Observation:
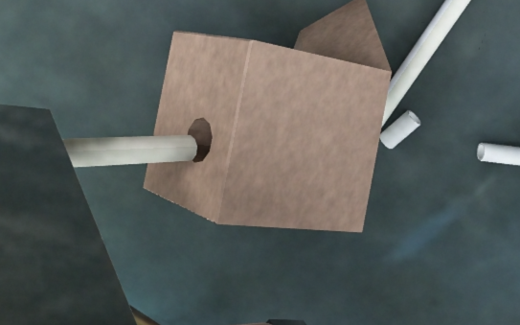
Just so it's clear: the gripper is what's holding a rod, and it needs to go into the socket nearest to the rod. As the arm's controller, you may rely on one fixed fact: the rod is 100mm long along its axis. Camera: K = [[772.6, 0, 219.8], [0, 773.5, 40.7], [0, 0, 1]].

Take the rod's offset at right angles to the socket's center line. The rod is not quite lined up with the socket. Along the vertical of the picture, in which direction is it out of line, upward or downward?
Downward
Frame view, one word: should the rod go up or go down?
up
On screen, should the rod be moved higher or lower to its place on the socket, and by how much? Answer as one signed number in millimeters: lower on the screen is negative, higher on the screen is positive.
+2 mm
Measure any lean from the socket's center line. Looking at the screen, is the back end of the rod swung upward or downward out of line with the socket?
downward
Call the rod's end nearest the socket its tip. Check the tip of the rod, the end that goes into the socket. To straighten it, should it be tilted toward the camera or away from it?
Toward the camera
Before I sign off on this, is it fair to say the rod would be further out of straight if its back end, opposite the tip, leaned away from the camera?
No
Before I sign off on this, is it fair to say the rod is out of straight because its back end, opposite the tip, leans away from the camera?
No
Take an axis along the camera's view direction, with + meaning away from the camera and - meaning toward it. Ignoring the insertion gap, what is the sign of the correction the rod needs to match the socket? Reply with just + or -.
-
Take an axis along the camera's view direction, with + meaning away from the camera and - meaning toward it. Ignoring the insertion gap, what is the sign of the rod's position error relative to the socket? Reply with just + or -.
+
